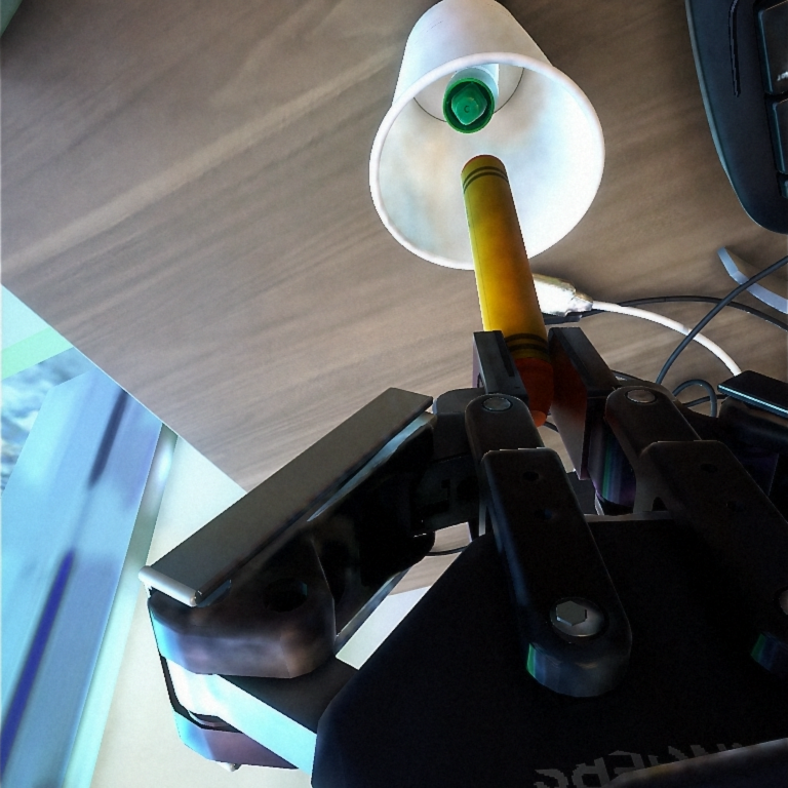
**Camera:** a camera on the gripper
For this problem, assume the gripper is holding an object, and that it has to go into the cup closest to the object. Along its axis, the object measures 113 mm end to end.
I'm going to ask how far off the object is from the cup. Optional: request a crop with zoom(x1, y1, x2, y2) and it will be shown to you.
zoom(240, 0, 690, 450)
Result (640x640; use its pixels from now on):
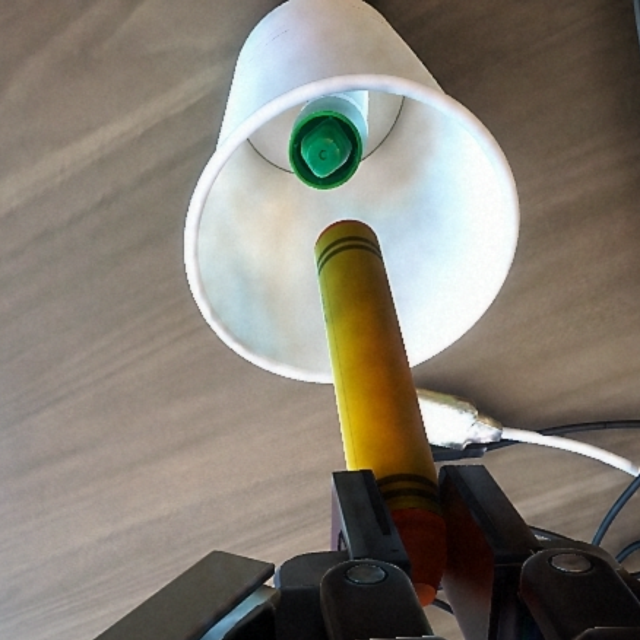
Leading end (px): (346, 248)
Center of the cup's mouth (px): (349, 250)
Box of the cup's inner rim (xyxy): [197, 94, 504, 374]
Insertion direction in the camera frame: [-0.02, -0.74, 0.67]
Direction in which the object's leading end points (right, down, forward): [-0.01, -0.73, 0.68]
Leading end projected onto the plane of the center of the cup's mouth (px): (338, 211)
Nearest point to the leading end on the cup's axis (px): (356, 287)
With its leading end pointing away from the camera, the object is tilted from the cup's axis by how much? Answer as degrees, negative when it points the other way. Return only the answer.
1
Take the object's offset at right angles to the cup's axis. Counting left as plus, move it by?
-0.6 mm
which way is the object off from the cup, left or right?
left
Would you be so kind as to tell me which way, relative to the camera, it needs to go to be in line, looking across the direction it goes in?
Away from the camera
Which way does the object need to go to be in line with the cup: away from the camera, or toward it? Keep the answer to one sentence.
It needs to go away from the camera.
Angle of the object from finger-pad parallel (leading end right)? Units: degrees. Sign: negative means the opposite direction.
0
